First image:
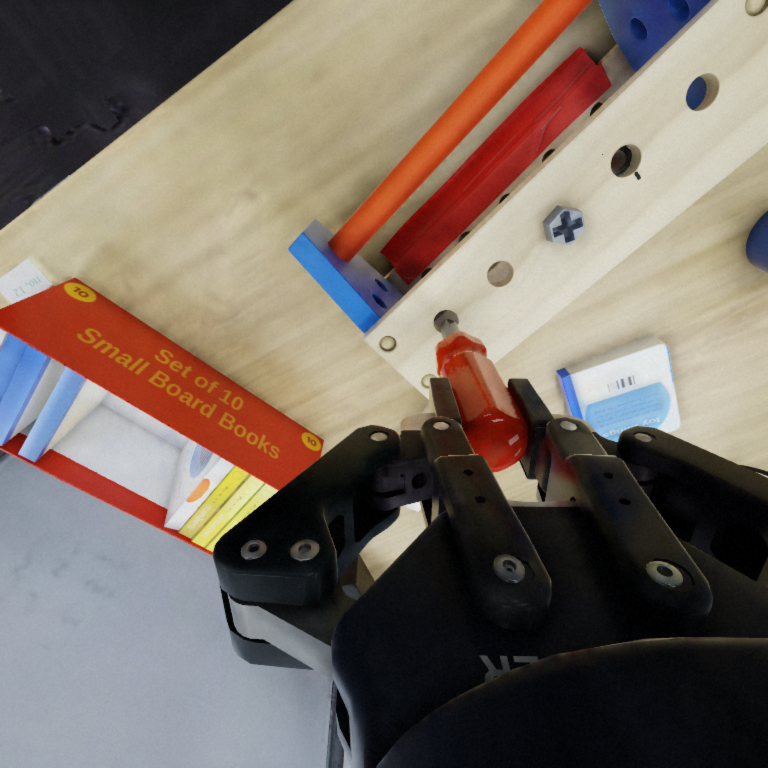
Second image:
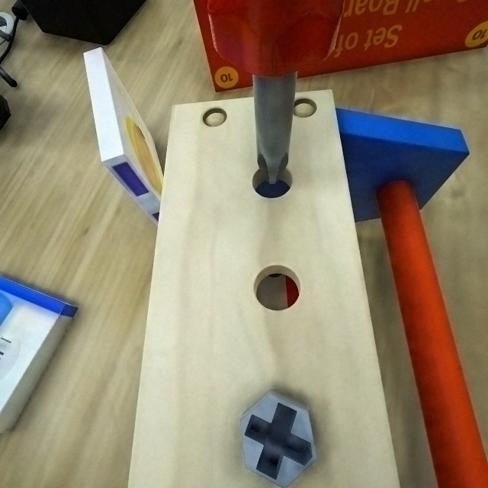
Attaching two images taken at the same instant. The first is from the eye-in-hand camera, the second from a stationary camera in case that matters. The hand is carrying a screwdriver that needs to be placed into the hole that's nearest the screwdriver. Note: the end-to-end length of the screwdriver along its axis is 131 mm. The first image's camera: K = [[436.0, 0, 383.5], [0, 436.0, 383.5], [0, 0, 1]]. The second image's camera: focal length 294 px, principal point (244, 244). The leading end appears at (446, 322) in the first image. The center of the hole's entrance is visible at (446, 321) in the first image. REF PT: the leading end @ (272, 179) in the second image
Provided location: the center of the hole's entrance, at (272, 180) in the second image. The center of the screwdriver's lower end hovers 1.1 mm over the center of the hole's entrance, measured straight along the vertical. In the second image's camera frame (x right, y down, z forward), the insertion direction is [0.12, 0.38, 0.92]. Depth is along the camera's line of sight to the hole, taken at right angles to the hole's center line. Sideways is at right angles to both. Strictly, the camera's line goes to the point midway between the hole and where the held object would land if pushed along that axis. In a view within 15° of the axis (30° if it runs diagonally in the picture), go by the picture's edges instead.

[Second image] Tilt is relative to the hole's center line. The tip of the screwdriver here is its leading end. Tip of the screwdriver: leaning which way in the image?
Left

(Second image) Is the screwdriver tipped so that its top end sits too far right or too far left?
right
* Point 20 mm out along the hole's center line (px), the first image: (450, 334)
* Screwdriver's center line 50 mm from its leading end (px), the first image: (458, 353)
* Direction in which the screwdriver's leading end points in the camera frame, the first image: [0.01, -0.44, 0.90]
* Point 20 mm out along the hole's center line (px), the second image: (270, 143)
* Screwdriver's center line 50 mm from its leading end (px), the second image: (275, 46)
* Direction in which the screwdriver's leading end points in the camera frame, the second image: [0.08, 0.36, 0.93]
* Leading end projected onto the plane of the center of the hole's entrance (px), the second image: (272, 181)
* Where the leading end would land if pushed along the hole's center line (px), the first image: (446, 321)
